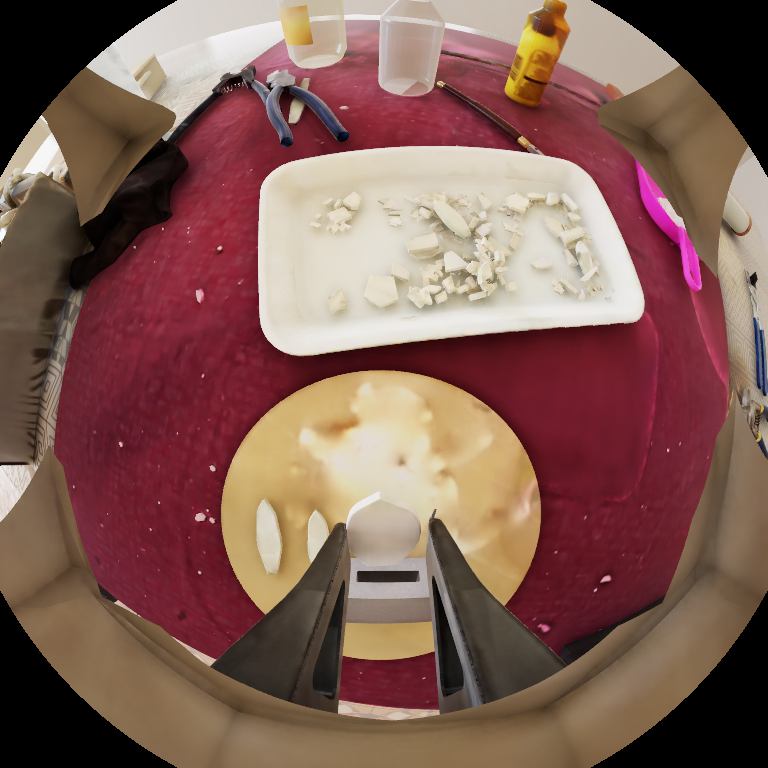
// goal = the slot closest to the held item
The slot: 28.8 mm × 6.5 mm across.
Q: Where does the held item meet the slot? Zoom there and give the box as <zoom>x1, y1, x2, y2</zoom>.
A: <zoom>290, 450, 490, 650</zoom>
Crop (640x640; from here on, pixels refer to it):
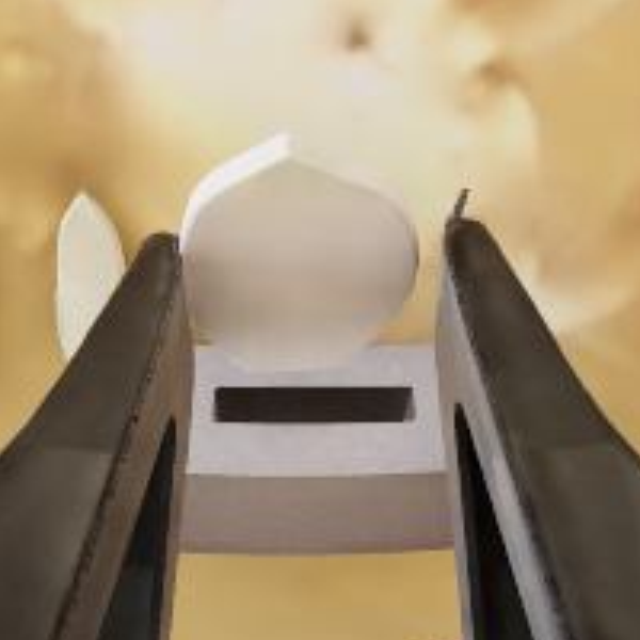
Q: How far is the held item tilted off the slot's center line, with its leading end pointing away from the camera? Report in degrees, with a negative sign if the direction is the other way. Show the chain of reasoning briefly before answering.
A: If it were straight, the held item would be seen about 31° from end-on
It's seen about 30° from end-on
Its tail end leans 31 - 30 = 1° towards the camera, so its leading end points away from the camera
Final answer: 1
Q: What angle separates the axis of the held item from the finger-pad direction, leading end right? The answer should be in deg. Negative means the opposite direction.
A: -3
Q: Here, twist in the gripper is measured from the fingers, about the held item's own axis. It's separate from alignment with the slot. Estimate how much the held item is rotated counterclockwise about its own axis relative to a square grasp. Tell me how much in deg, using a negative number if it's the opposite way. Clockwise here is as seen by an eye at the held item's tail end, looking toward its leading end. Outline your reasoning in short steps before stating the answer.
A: Across its leading end, its midline runs from (241, 362) to (338, 361)
Square in the fingers, that would run from (241, 360) to (338, 363)
So it's rolled about 3° counterclockwise
Final answer: 3
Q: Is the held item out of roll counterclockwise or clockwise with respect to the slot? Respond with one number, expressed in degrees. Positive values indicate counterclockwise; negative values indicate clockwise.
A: 1
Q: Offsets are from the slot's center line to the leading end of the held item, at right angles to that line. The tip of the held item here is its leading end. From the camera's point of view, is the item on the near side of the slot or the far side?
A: The near side.
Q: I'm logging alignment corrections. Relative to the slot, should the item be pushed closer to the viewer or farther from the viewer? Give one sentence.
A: It should be pushed farther from the viewer.
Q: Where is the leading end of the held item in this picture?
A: (290, 362)
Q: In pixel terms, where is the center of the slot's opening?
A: (314, 405)
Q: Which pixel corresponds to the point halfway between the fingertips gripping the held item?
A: (314, 261)
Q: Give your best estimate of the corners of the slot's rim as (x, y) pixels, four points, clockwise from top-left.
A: (213, 385), (412, 384), (417, 421), (211, 422)
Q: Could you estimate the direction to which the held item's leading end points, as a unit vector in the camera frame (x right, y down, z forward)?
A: [-0.03, 0.90, 0.43]
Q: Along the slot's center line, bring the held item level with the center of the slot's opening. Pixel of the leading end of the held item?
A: (286, 433)
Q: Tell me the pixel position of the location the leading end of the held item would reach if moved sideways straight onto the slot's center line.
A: (321, 331)
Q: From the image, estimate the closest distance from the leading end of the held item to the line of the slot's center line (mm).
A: 6.3 mm
